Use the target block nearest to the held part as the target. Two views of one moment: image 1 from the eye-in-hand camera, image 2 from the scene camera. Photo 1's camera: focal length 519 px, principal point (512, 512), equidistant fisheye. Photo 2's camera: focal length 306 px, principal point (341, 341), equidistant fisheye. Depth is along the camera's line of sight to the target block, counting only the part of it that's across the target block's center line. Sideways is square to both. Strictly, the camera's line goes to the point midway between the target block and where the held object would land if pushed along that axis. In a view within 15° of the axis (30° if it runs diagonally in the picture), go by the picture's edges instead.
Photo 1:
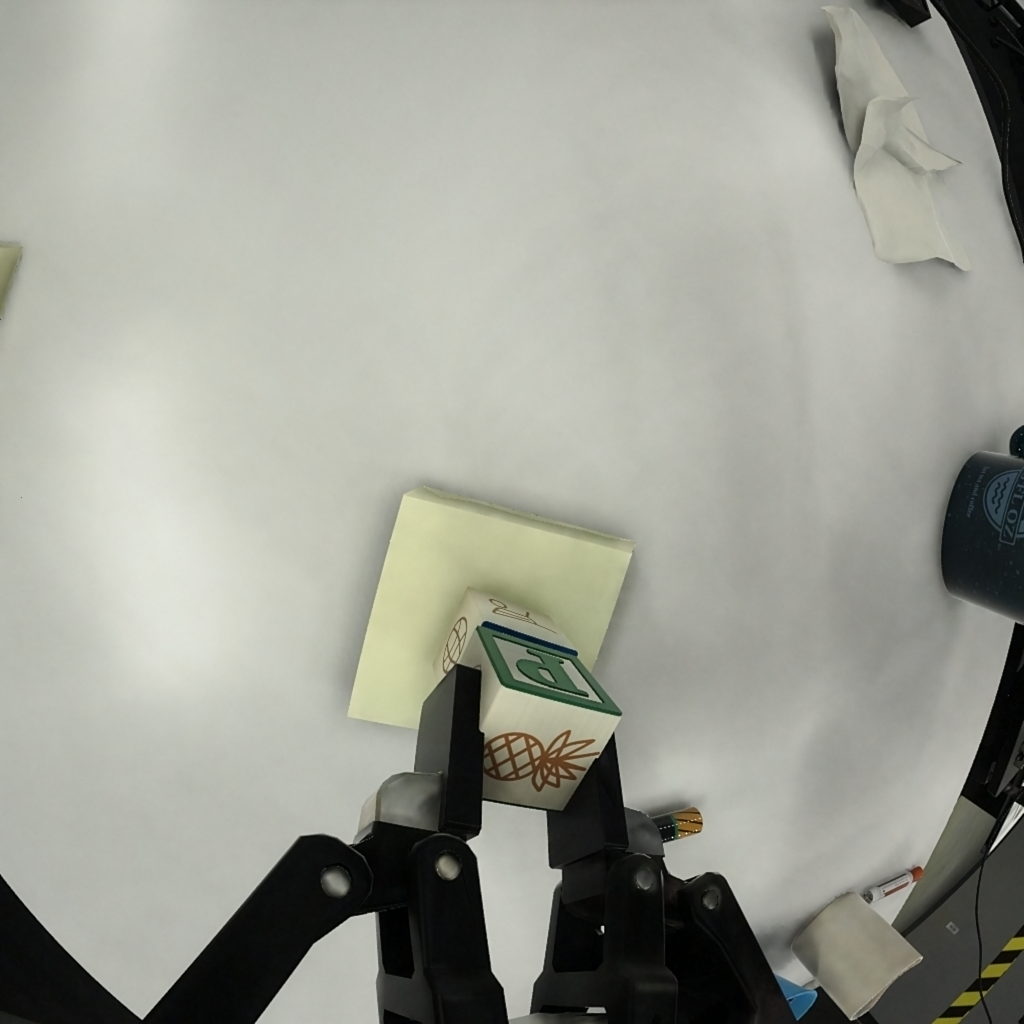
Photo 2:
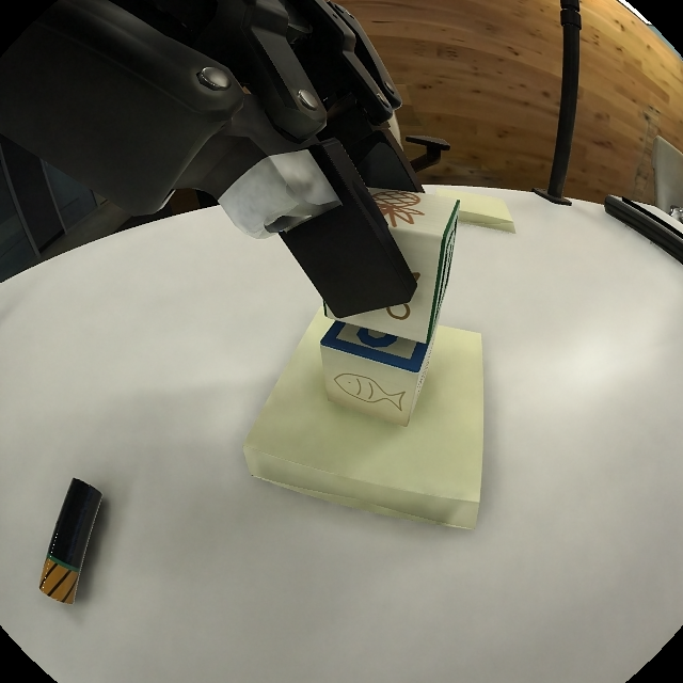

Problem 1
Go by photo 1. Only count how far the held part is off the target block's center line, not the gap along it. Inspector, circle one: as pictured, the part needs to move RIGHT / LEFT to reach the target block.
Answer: Right

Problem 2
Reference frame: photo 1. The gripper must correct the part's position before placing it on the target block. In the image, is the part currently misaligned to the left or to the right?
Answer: To the left

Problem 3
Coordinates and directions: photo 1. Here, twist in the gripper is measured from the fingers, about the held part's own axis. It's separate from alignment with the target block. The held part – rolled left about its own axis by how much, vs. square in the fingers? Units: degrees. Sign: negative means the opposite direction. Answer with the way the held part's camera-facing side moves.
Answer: 0

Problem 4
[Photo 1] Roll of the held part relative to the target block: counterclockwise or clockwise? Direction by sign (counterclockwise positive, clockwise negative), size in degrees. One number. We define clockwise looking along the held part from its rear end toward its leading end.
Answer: 0

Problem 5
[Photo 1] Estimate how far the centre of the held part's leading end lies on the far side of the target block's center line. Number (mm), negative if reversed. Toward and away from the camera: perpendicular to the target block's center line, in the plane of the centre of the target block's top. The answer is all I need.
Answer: -3

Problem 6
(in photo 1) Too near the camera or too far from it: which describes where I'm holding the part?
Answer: Too near the camera.

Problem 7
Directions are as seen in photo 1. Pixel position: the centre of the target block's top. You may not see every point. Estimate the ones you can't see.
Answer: (511, 683)

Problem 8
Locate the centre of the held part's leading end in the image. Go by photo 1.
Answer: (505, 689)

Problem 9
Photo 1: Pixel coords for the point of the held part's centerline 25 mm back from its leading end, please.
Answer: (531, 744)

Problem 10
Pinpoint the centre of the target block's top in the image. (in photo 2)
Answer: (384, 324)

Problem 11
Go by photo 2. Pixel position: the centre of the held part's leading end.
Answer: (391, 300)

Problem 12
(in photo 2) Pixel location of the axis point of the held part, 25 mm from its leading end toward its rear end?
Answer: (394, 221)

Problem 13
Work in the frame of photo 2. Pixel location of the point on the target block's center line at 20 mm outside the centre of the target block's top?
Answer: (387, 265)

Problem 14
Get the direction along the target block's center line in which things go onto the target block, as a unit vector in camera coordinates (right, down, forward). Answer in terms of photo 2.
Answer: [0.05, 0.73, 0.68]

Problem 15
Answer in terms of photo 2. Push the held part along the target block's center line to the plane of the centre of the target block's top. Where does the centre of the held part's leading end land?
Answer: (390, 317)

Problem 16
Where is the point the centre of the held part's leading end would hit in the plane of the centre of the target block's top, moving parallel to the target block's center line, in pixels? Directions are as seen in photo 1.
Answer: (499, 678)
